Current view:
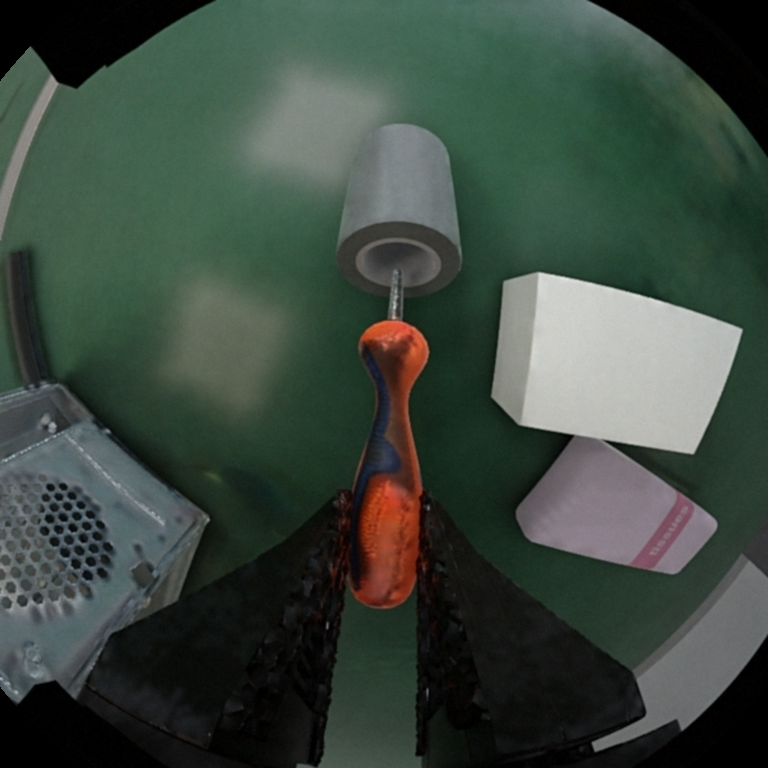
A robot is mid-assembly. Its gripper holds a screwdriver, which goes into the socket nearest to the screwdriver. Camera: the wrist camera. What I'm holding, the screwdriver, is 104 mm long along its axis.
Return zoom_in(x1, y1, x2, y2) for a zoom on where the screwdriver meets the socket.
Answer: zoom_in(230, 160, 570, 500)
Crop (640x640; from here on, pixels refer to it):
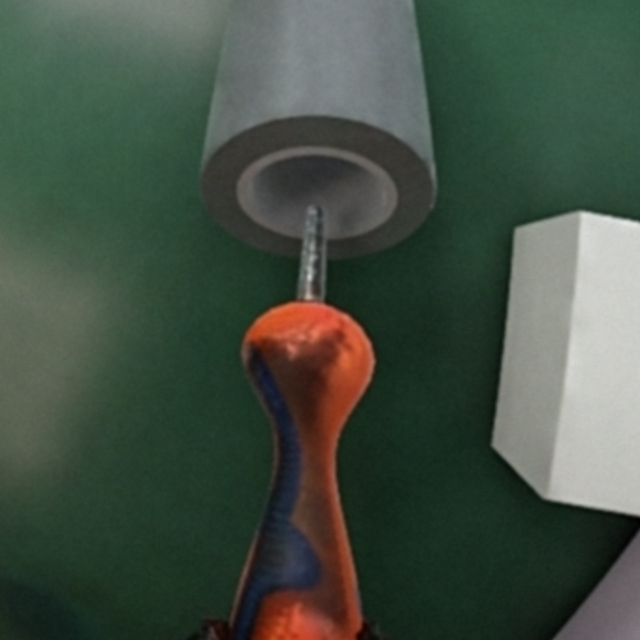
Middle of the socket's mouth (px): (317, 197)
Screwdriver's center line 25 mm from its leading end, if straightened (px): (312, 347)
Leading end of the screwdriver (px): (316, 208)

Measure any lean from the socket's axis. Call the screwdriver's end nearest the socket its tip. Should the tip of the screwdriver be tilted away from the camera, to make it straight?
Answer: Yes

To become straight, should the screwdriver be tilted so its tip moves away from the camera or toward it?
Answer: It should be tilted so its tip moves away from the camera.
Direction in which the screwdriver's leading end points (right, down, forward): [0.05, -1.00, 0.06]
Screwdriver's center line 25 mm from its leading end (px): (309, 360)
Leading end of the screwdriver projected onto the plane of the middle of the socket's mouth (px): (316, 207)

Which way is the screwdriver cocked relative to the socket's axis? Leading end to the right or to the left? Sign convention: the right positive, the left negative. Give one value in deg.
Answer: 1
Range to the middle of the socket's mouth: 10.2 cm
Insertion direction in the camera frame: [0.05, -0.95, 0.31]

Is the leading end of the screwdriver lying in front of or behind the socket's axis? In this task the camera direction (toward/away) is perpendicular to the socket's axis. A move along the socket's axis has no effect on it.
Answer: Behind
